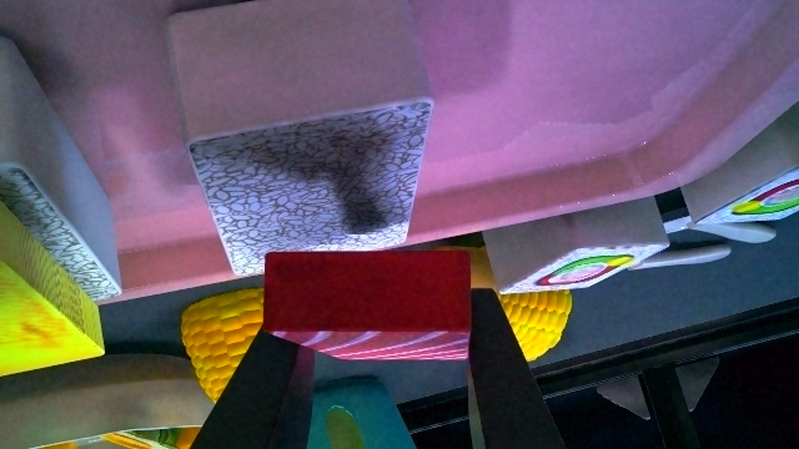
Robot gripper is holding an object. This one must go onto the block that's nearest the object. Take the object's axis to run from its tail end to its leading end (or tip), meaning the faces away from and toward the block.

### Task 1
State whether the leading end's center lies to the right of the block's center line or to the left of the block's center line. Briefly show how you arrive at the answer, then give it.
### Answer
Leading end at [388, 287], block at [317, 203]
Gap along the axis ≈ 20.6 mm
Pushed straight on, it lands at [361, 169]
Its miss has a component of 50.2 px right
Scale that way ≈ 5.88 px/mm
Offset = 50.2 / 5.88 = 8.5 mm
So: Right

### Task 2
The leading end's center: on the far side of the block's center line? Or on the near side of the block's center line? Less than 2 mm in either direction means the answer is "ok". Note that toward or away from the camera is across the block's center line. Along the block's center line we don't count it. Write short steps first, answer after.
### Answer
Leading end at [388, 287], block at [317, 203]
Gap along the axis ≈ 20.6 mm
Pushed straight on, it lands at [361, 169]
Its miss has a component of 24.0 px to the near side
Scale that way ≈ 2.1 px/mm
Offset = 24.0 / 2.1 = 11.4 mm
So: Near side

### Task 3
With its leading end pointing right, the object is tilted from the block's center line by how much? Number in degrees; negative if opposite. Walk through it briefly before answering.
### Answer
Leading end at [388, 287]
10 mm back along its center line: [388, 351]
If it were straight, that would be at [403, 348]
The difference has a component of 14.7 px left
At about 6.43 px/mm, that's 14.7 / 6.43 = 2.3 mm
Its tail end leans asin(2.3 / 10) = 13° that way, so its leading end points right
So: 13

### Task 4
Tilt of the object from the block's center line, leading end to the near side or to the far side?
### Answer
Near side

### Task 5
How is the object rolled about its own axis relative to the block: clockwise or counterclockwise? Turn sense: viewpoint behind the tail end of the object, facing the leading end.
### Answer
Counterclockwise

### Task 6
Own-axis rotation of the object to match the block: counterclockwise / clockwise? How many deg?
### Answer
Clockwise, 8°

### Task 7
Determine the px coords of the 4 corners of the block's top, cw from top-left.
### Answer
[178, 141], [440, 95], [407, 244], [233, 278]

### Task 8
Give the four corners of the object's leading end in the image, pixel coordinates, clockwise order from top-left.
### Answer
[259, 250], [470, 249], [467, 310], [340, 310]

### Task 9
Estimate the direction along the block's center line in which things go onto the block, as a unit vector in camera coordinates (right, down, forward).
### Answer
[-0.22, -0.93, 0.31]
